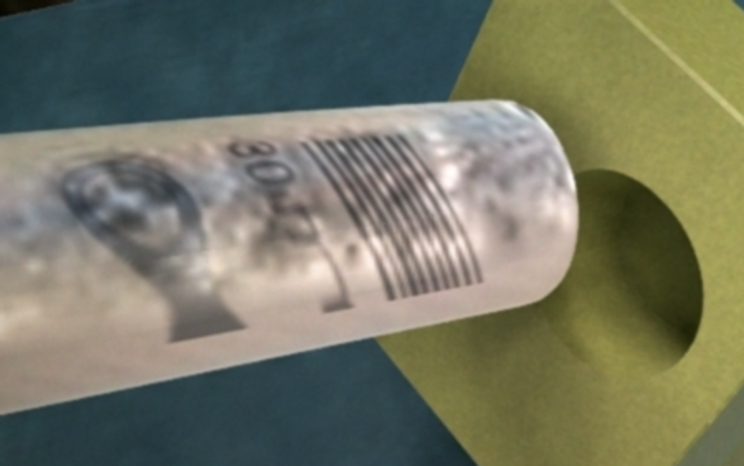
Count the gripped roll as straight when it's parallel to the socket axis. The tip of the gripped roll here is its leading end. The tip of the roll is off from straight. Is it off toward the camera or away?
toward

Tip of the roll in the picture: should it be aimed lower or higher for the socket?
higher

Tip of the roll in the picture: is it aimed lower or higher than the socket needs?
lower

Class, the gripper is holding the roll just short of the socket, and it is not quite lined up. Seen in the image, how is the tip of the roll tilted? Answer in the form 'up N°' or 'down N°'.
down 6°

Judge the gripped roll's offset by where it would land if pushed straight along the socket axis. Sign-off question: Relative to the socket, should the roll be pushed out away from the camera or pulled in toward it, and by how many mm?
In toward the camera, 9.2 mm

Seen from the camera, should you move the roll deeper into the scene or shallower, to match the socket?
Shallower

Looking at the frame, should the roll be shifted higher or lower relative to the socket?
Lower

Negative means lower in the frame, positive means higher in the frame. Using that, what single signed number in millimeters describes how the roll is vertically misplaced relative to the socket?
+17.1 mm
